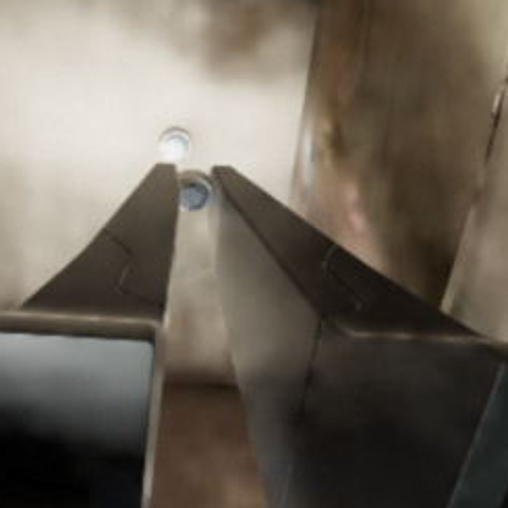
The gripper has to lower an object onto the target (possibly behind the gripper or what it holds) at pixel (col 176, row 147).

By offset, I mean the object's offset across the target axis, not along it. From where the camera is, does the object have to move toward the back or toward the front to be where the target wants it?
back
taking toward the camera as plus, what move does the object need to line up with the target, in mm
-5 mm
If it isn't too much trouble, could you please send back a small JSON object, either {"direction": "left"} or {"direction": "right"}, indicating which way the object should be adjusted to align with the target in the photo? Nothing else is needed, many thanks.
{"direction": "left"}
